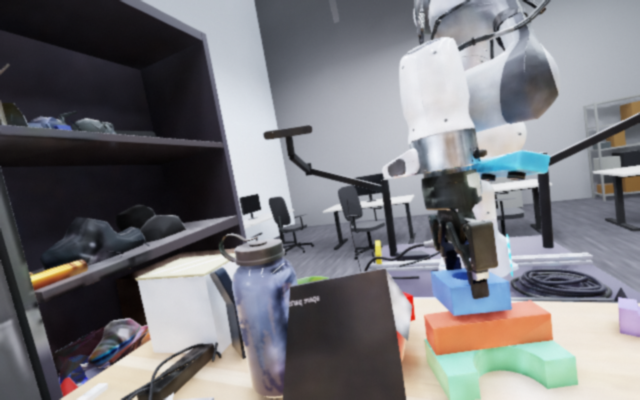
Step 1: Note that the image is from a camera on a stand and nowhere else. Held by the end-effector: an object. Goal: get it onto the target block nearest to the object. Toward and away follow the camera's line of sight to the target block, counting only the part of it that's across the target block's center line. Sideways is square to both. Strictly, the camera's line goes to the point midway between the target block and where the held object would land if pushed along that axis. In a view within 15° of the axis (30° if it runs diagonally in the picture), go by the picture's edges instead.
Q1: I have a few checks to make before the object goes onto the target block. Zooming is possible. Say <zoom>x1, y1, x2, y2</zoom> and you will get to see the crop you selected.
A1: <zoom>390, 150, 640, 400</zoom>
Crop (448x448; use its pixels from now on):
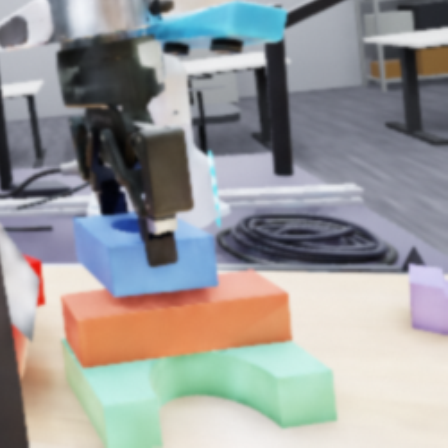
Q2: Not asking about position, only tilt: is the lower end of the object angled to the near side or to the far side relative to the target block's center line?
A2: Near side
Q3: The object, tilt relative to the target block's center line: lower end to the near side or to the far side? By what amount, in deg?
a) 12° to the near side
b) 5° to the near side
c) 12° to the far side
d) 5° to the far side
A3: b
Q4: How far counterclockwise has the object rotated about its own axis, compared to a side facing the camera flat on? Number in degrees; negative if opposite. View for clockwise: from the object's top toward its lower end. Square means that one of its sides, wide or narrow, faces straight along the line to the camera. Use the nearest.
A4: 23
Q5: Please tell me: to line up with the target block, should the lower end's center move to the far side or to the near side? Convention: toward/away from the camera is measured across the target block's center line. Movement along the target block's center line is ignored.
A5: Near side
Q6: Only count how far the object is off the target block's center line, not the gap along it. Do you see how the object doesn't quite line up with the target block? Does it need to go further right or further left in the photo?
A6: It needs to go further right.
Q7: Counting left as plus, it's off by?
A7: 16.3 mm
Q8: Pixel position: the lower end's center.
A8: (141,272)
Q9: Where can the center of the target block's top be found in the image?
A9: (167,292)
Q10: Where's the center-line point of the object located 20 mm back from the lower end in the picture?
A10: (138,247)
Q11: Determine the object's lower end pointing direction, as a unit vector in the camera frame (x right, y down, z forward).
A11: [0.12, 0.99, 0.02]
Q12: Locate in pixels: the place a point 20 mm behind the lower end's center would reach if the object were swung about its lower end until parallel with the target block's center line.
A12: (138,248)
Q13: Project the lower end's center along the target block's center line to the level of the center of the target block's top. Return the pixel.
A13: (142,278)
